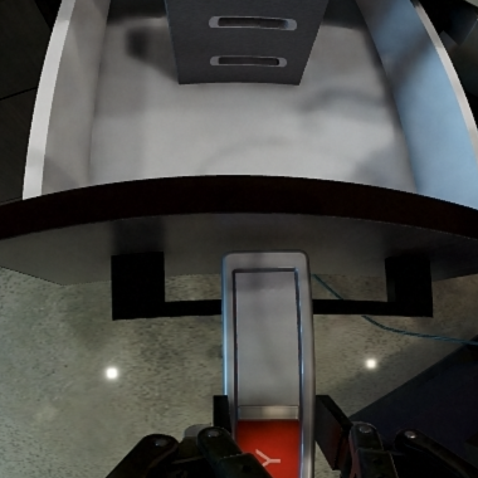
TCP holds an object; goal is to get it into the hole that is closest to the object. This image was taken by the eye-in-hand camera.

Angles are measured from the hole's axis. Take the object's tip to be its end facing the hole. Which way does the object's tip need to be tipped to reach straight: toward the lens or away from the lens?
Toward the lens, by 9.9°.
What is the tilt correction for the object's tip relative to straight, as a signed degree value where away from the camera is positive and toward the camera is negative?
-9.9°
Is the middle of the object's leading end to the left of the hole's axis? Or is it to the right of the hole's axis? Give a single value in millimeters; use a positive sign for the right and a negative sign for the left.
-10
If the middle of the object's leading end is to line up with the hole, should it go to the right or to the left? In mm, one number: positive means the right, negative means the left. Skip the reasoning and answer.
+10
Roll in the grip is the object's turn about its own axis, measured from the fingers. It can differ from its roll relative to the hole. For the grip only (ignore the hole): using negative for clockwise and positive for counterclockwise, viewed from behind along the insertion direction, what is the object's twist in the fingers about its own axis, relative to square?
9.4°
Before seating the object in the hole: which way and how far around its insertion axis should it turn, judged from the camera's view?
clockwise 7.4°
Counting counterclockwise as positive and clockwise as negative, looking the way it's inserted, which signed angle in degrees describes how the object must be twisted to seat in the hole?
-7.4°
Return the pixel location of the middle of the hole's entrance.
(253, 22)
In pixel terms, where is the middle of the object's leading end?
(264, 250)
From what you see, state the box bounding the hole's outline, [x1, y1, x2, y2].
[217, 17, 288, 28]
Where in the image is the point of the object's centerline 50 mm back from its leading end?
(268, 342)
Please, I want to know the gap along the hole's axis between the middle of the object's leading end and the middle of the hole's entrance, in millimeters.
181 mm
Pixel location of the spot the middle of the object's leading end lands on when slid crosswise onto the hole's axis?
(284, 248)
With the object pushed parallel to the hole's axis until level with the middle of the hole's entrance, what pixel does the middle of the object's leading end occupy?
(238, 25)
